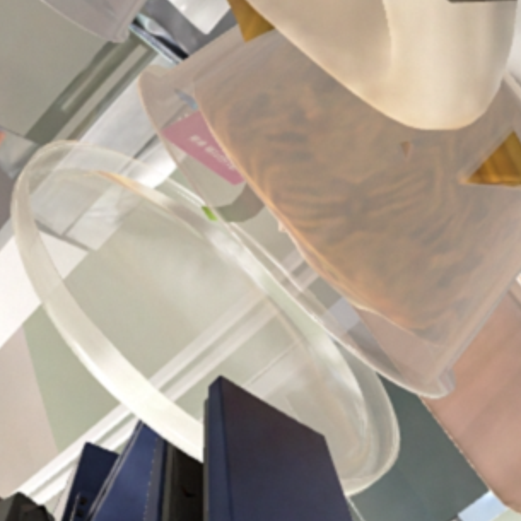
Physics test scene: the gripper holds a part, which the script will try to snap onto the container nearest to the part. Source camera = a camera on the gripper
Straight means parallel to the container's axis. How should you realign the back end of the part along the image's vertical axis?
Tilt it up
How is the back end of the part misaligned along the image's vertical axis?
Tilted down
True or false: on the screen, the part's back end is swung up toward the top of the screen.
False
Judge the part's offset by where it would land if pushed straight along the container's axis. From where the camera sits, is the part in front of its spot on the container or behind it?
in front
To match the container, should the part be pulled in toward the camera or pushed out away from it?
Pushed out
